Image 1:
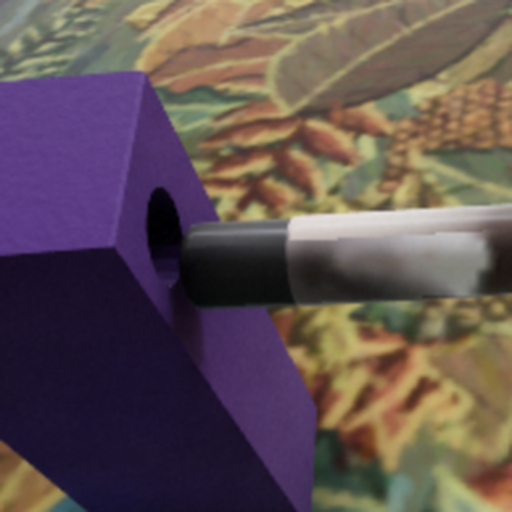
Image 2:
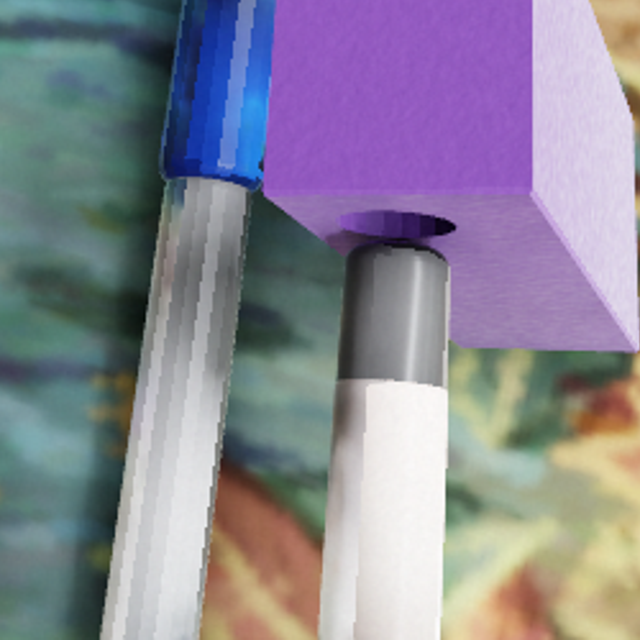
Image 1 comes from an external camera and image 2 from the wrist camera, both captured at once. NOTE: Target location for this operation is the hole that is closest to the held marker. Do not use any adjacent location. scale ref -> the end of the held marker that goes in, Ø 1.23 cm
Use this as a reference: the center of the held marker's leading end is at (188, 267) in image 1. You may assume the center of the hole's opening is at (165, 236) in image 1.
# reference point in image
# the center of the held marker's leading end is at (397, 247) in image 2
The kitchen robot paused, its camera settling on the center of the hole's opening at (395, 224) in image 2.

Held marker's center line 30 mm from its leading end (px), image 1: (406, 255)
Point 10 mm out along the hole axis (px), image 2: (392, 318)
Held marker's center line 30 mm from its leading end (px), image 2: (383, 536)
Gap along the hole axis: 1.3 mm
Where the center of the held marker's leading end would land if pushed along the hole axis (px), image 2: (398, 236)
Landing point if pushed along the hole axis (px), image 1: (179, 268)

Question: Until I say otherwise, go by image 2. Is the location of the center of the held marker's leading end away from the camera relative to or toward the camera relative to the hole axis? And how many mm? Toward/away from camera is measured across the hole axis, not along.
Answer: Away, 5.9 mm

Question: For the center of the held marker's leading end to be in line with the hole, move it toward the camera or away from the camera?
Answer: Toward

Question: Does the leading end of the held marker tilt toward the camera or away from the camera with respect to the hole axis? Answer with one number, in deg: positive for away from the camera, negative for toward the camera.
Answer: -1.0

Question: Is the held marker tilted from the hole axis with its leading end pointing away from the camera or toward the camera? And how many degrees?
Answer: Toward, 1.0°

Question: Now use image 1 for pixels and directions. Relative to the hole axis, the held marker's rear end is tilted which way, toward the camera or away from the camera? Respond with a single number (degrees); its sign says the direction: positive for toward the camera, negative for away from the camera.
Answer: -0.1
